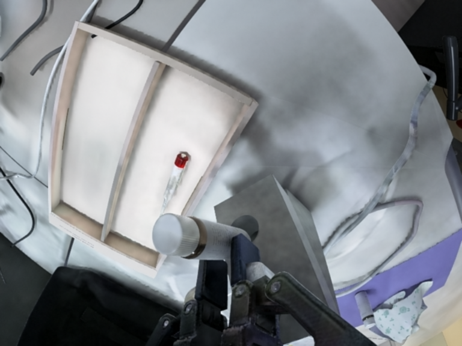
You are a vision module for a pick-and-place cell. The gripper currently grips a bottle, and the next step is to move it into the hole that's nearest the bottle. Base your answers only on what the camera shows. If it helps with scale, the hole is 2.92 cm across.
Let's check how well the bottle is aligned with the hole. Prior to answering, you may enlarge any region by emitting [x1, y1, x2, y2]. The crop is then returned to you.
[120, 140, 300, 320]
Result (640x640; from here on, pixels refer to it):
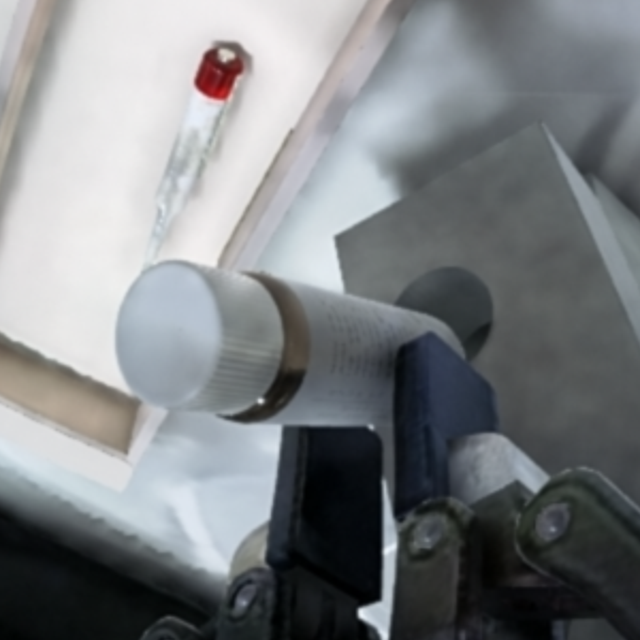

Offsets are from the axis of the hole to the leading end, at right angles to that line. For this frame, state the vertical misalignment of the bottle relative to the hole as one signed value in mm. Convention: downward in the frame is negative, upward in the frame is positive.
-12 mm

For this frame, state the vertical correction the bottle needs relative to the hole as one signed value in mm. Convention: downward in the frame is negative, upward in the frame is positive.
+12 mm

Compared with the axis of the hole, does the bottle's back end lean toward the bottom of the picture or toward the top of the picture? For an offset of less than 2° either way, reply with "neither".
Down

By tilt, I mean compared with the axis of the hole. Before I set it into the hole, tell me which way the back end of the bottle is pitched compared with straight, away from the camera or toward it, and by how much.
Toward the camera by 11°

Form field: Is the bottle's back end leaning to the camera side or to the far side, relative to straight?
The back end leans 11° to the camera side.

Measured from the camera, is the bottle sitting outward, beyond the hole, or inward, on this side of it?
Inward

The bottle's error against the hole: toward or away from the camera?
Toward

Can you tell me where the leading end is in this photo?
x=418, y=369

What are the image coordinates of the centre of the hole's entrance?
x=438, y=321

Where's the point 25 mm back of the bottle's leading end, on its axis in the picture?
x=357, y=362

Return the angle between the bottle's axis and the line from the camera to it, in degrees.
27

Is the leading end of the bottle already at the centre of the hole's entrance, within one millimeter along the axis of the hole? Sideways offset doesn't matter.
No

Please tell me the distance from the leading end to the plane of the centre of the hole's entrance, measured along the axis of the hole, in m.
0.017

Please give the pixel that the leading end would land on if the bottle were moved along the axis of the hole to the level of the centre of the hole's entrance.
x=454, y=391

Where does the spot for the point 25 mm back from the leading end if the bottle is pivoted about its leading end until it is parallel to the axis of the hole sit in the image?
x=353, y=329

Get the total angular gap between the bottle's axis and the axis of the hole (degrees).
15
